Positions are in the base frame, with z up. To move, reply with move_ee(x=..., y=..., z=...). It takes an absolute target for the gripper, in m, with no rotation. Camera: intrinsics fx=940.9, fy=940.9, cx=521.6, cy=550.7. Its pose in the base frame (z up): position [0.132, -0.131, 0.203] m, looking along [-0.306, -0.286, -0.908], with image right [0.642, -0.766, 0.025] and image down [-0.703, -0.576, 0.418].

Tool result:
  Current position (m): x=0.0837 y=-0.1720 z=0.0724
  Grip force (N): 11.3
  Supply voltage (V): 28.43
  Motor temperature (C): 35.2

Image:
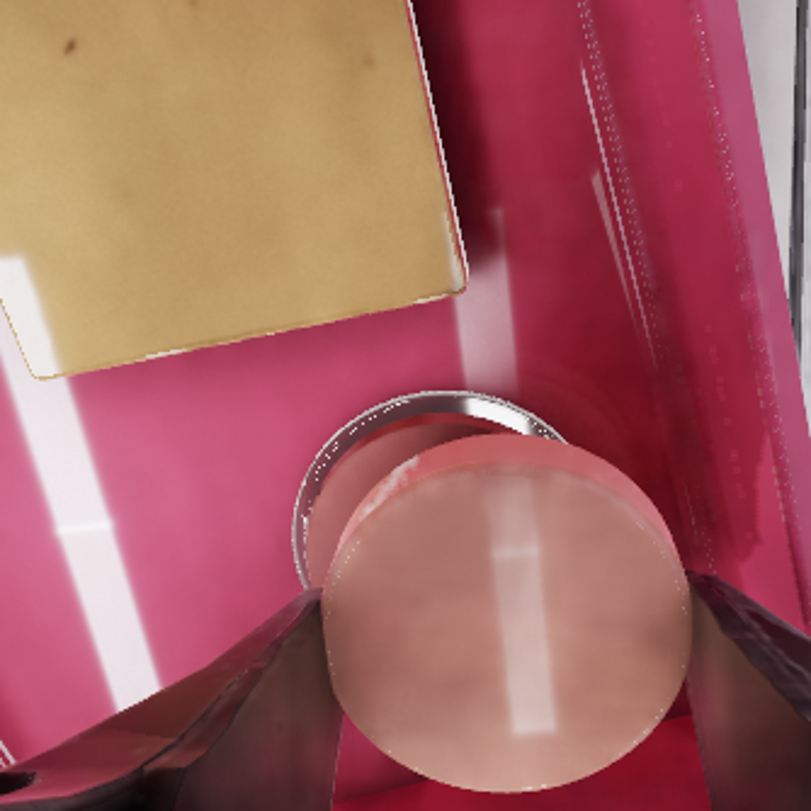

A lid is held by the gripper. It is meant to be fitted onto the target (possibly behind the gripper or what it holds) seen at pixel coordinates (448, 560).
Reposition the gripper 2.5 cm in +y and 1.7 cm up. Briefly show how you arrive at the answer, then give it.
Now at x=0.0837 y=-0.1720 z=0.0724
Move by x=0.0000 y=0.0250 z=0.0170
x: 0.0837 + 0.0000 = 0.0837
y: -0.1720 + 0.0250 = -0.1470
z: 0.0724 + 0.0170 = 0.0894
So: move_ee(x=0.0837, y=-0.1470, z=0.0894)
